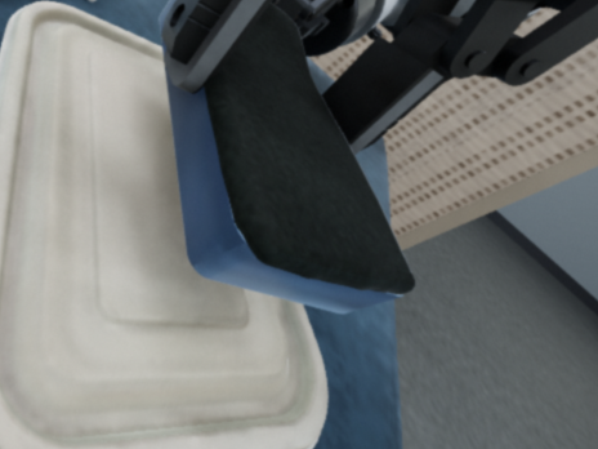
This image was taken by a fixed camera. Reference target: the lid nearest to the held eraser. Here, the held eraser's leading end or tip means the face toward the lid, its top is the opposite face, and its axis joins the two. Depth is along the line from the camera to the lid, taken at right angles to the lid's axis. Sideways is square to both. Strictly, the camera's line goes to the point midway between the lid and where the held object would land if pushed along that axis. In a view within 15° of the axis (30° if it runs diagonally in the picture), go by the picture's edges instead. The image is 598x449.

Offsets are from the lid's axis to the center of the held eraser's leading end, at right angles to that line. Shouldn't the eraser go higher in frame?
Yes
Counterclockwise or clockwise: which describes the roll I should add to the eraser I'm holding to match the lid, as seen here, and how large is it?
Counterclockwise, 5°.
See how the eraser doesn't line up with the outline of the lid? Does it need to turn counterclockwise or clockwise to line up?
counterclockwise
